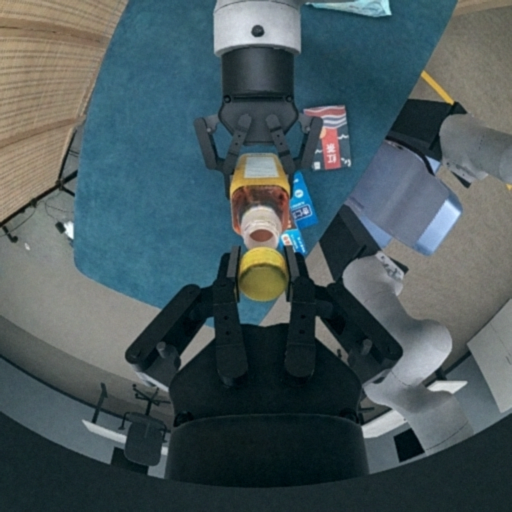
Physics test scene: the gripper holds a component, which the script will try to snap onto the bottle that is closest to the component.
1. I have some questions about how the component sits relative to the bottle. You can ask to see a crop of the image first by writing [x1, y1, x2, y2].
[210, 210, 310, 310]
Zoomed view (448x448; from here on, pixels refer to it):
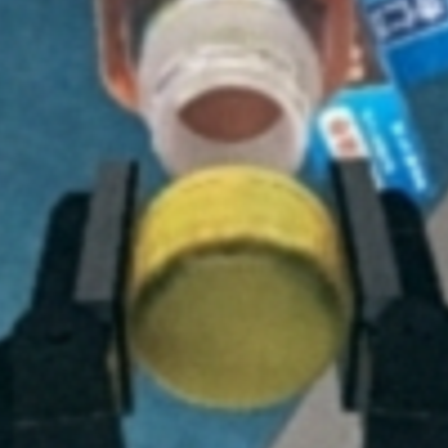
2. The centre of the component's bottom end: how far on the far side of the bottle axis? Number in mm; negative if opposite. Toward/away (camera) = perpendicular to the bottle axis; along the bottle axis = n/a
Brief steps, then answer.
Leading end at (235, 246), bottle at (231, 142)
Gap along the axis ≈ 19.8 mm
Pushed straight on, it lands at (233, 177)
Its miss has a component of 34.2 px away from the camera
Scale that way ≈ 5.05 px/mm
Offset = 34.2 / 5.05 = 6.8 mm
Final answer: 6.8
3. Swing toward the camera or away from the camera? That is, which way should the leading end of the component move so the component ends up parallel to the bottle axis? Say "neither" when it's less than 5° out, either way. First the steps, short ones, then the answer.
If it were straight, the component would be seen about 37° from end-on
It's seen about 37° from end-on
Its back end leans 37 - 37 = 0°
Final answer: neither
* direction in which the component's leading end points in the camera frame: [0.00, -0.57, 0.82]
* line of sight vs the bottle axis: 31°
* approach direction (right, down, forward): [0.00, -0.57, 0.83]
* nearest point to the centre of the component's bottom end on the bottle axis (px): (234, 210)
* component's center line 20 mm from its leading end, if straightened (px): (238, 331)
